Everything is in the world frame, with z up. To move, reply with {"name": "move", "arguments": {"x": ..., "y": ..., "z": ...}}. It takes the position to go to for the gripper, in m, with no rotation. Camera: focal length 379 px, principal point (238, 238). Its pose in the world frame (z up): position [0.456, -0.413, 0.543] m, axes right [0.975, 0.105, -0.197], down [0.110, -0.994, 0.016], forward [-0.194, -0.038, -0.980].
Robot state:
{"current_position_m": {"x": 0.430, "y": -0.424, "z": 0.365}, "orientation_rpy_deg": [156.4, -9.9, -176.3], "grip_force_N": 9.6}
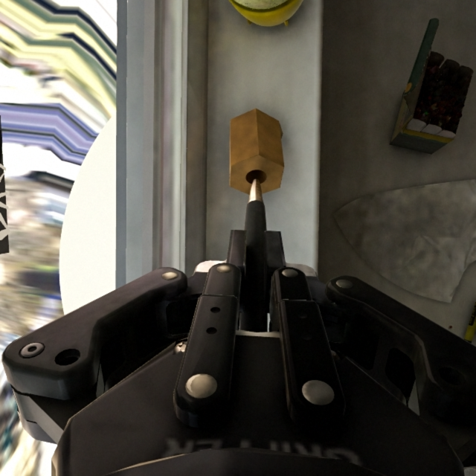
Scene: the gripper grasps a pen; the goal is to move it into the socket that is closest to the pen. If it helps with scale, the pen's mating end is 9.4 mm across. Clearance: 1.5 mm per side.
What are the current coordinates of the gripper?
{"x": 0.430, "y": -0.424, "z": 0.365}
